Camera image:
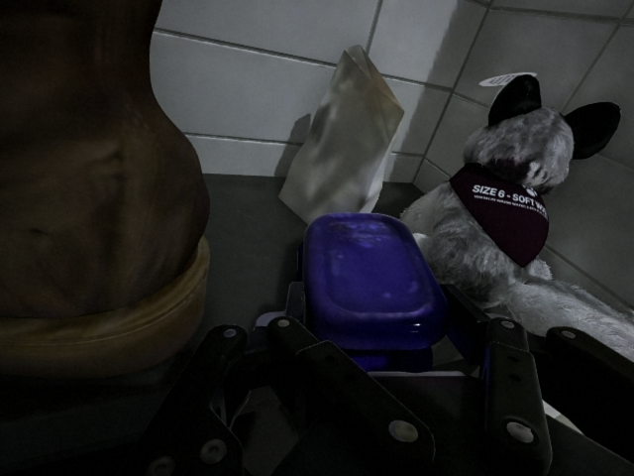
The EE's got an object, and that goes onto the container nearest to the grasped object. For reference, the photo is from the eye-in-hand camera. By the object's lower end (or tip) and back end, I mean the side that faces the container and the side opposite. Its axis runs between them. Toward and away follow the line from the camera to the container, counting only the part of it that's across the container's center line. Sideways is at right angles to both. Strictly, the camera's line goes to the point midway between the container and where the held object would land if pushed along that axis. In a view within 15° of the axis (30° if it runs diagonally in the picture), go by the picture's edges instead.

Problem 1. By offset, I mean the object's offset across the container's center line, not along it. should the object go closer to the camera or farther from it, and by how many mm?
closer to the camera, 4.6 mm

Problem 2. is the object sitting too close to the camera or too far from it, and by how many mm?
too far from the camera, 4.6 mm

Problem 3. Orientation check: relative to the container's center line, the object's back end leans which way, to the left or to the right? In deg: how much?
11.6° left

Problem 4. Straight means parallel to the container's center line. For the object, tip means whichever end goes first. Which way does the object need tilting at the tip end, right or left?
Left

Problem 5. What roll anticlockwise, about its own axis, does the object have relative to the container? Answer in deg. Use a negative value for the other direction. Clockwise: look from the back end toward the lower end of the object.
-1.4
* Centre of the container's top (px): [357, 293]
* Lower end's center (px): [364, 269]
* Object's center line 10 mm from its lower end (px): [366, 255]
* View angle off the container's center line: 47.8°
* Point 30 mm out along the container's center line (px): [373, 255]
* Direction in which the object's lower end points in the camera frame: [-0.02, 0.84, 0.54]
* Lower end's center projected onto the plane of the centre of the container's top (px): [357, 287]
